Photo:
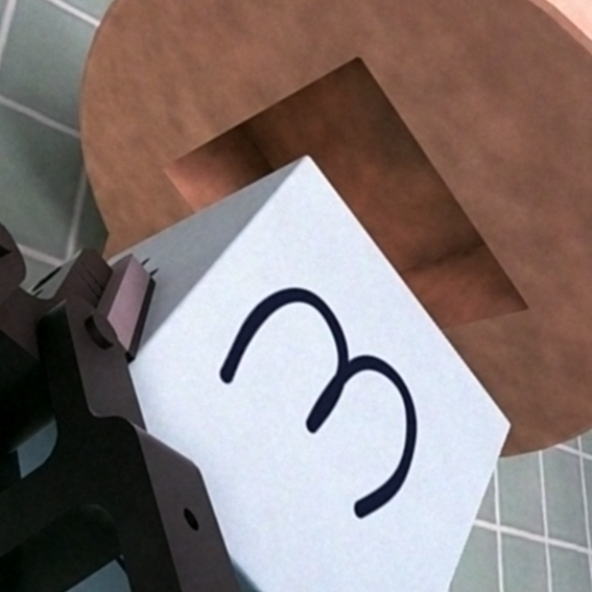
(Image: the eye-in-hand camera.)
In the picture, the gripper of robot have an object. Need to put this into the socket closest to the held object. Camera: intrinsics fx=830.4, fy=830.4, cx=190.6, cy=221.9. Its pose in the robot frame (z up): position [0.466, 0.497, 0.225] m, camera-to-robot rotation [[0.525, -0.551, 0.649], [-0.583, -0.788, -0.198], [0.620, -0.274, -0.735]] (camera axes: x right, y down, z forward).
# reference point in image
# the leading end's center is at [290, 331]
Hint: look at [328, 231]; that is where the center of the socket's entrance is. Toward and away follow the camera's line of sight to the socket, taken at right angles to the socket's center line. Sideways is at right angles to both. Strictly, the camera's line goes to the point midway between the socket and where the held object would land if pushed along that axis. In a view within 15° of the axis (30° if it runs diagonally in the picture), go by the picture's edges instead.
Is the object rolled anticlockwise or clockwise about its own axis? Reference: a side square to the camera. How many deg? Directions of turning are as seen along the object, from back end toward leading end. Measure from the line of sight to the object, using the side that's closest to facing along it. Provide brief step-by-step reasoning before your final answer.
Across its leading end, its midline runs from [195, 212] to [378, 443]
Square to the camera, that would run from [166, 244] to [422, 424]
So it's rolled about 26° clockwise
=> 26° clockwise
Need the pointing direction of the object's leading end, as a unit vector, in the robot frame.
[1.00, 0.01, 0.00]
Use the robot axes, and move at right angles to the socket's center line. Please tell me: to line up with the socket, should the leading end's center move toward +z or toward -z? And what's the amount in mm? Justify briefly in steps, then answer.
Move to the right ≈ -6.4 mm, along [0.00, -0.89, 0.45]
Move further from the camera ≈ -0.8 mm, along [0.00, -0.45, -0.89]
z: -6.4 × 0.45 + -0.8 × -0.89 = -2.2 mm
=> 2.2 mm -z
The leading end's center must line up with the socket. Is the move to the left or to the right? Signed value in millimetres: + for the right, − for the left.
-6.4
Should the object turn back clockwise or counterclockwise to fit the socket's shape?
clockwise
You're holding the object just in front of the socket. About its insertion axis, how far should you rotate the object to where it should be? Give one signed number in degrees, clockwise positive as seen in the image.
+2°
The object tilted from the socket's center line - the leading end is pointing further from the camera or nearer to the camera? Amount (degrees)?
0°
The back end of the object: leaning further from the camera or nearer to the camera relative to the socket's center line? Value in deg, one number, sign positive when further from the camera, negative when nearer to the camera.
0
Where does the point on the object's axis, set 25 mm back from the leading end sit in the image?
[235, 410]
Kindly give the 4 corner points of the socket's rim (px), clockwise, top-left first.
[161, 168], [359, 55], [530, 309], [306, 360]
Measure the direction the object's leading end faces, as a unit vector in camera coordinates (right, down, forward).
[0.52, -0.56, 0.64]
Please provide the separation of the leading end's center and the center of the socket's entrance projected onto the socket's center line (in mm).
32.2
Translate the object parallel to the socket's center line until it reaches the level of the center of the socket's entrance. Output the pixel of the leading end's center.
[348, 248]
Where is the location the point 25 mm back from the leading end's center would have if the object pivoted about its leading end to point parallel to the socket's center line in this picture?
[235, 409]
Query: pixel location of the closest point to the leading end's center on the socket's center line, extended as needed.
[268, 312]
